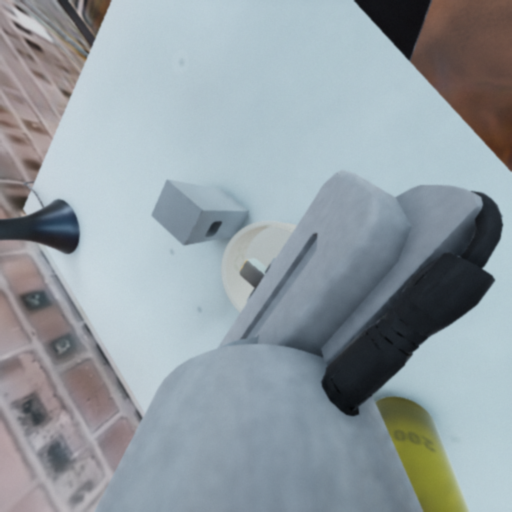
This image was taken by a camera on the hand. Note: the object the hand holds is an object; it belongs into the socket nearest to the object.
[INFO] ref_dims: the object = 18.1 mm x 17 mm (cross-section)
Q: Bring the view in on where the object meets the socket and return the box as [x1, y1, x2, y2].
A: [170, 160, 290, 280]
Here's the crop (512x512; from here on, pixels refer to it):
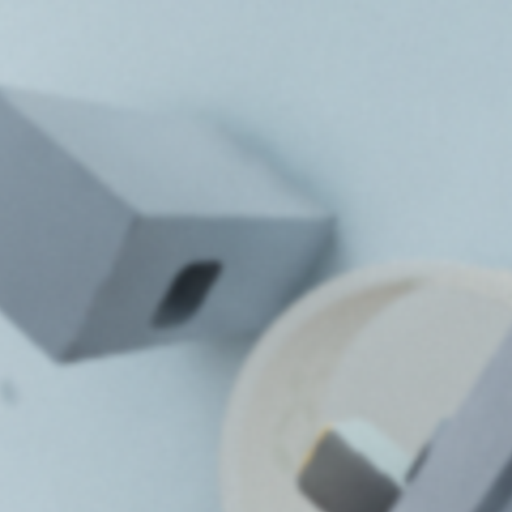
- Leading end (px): [323, 447]
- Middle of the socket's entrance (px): [186, 295]
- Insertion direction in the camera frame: [-0.74, -0.64, 0.21]
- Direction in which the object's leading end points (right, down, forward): [-0.73, -0.60, 0.34]
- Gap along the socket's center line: 51 mm
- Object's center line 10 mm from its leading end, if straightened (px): [357, 477]
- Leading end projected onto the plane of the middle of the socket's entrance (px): [160, 304]

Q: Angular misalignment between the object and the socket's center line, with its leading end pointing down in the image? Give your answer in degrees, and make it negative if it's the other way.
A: 1

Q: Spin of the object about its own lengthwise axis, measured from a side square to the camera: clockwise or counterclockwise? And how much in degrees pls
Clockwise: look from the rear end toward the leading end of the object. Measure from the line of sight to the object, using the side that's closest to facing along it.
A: 26 degrees counterclockwise

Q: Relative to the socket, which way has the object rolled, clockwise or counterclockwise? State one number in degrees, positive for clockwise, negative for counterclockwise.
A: 0

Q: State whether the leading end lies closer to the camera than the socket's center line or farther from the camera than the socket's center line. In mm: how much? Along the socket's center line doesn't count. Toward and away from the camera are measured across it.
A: Hard to tell from this view: somewhere between 16 mm closer and 5 mm closer. A closer look or another angle would help.
